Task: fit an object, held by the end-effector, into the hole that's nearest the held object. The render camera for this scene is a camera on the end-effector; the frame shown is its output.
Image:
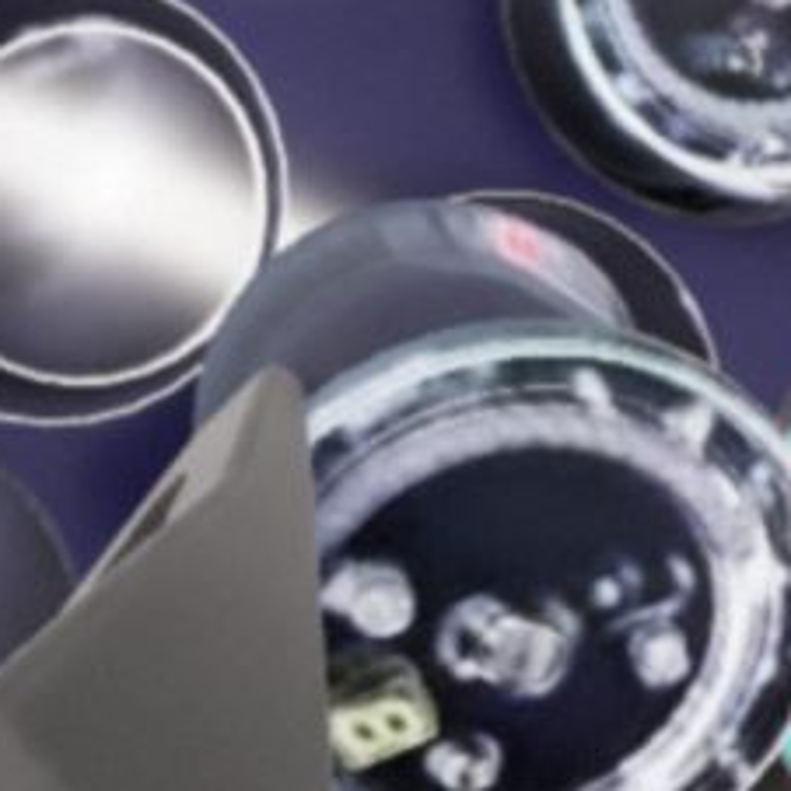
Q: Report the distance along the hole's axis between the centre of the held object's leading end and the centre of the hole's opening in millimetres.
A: Unclear when looking along the axis: probably 0 to 20 mm. A look from the side would settle it.
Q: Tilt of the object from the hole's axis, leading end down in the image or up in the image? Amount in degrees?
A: 12 degrees up
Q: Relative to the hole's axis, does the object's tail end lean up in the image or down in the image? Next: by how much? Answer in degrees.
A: 12 degrees down
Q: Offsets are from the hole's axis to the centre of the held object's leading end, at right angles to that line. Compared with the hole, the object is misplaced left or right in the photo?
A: Left
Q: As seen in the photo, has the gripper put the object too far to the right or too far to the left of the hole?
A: It has put it too far to the left.
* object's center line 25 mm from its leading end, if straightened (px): (444, 444)
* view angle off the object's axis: 23 degrees
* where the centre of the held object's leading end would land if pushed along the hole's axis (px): (411, 409)
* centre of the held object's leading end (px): (419, 418)
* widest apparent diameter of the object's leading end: 442 px
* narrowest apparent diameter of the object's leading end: 407 px
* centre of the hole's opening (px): (509, 416)
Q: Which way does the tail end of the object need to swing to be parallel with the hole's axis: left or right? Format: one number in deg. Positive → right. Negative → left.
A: -1
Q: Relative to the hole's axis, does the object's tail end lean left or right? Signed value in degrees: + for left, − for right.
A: -1
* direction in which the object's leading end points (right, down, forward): [-0.16, -0.44, 0.89]
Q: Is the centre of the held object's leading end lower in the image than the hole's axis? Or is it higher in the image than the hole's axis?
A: higher
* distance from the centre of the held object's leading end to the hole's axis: 17 mm
